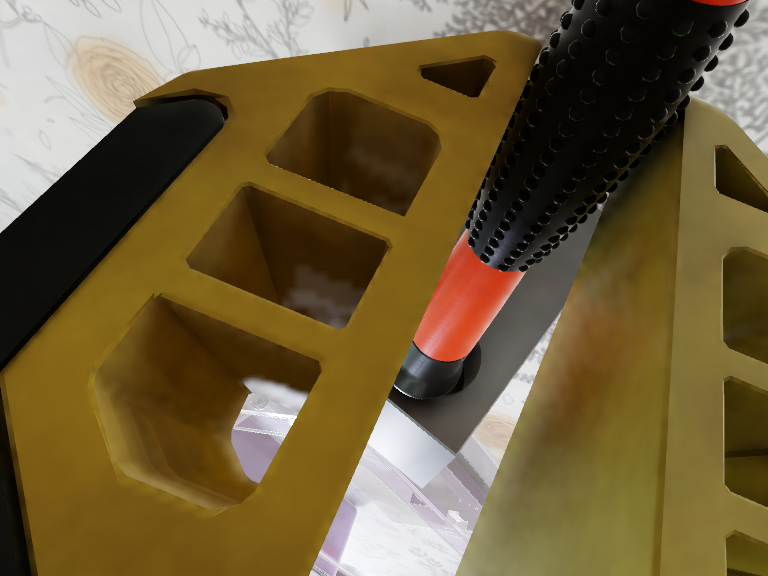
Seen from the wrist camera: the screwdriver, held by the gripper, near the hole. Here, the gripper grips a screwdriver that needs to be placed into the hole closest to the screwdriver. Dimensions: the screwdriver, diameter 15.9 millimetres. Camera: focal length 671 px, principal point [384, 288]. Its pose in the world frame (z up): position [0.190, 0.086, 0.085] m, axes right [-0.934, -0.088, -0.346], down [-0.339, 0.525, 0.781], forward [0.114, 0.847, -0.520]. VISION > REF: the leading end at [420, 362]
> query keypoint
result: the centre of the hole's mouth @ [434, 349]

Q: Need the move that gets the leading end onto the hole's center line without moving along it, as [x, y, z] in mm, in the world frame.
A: [-1.8, 0.2, -4.6]
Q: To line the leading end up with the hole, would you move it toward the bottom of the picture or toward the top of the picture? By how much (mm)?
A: 3.6 mm up
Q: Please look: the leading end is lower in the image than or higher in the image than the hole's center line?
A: Lower
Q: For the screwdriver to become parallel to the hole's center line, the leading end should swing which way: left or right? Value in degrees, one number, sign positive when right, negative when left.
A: -0.8
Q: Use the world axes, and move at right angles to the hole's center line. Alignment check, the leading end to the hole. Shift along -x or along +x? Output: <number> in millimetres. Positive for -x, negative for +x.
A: 1.8
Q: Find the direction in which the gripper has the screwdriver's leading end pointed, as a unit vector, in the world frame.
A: [0.12, 0.99, -0.05]
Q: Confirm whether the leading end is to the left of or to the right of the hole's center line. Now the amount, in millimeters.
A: 3.3 mm left
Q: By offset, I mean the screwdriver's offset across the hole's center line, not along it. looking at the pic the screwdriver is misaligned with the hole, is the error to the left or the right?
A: to the left
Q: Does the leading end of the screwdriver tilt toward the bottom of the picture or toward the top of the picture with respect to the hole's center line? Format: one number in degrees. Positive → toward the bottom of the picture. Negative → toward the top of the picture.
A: -3.0
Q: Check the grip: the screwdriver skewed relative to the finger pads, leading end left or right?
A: Left
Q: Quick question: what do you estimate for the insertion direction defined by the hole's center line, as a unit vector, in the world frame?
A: [0.11, 0.99, 0.00]
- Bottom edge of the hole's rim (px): [436, 395]
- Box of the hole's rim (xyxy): [387, 306, 481, 395]
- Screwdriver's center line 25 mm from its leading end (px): [455, 310]
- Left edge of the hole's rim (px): [387, 345]
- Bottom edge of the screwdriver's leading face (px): [421, 401]
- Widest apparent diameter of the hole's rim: 98 px
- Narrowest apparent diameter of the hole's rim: 85 px
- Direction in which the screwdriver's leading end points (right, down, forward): [-0.18, 0.44, 0.88]
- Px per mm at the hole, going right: 4.8
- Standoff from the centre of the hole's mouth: 1.4 mm
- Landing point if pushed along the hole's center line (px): [419, 365]
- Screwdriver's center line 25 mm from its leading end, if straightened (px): [457, 303]
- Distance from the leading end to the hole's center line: 4.9 mm
